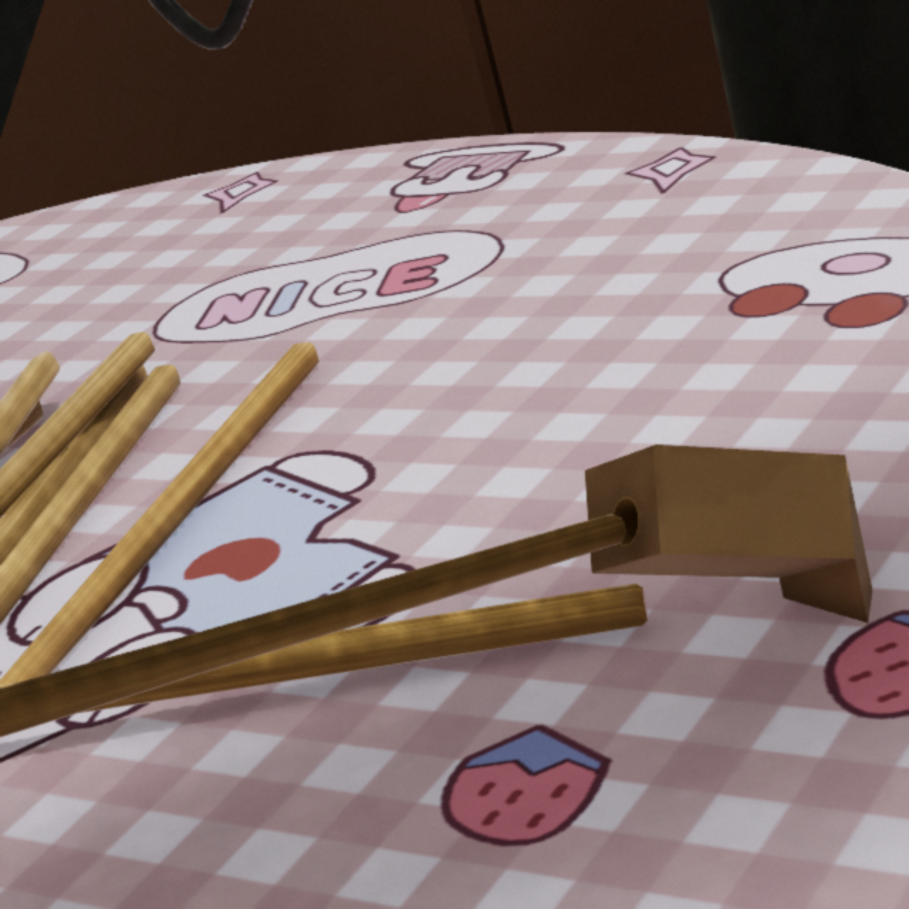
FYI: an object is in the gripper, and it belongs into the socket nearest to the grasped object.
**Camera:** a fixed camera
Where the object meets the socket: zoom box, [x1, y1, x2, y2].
[450, 390, 670, 610]
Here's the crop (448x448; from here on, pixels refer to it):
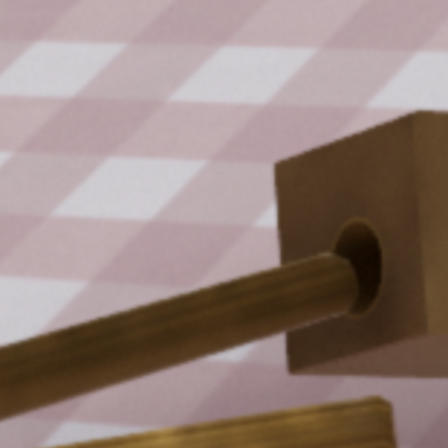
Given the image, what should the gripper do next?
Swing the object's back end 17 deg toward the top of the picture and 5 deg toward the viewer, pivoting on its leading end. Shift the object 1 mm toward the top of the picture and 2 mm away from the viewer. Then push it straight in.
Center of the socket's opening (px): (356, 268)
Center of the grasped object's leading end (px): (346, 279)
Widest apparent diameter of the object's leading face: 63 px
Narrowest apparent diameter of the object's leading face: 28 px
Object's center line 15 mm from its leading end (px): (185, 328)
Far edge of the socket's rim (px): (331, 267)
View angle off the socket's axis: 57 deg
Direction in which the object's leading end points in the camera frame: [0.89, -0.24, 0.39]
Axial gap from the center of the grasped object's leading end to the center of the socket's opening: 2 mm
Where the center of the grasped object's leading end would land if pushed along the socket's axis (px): (367, 280)
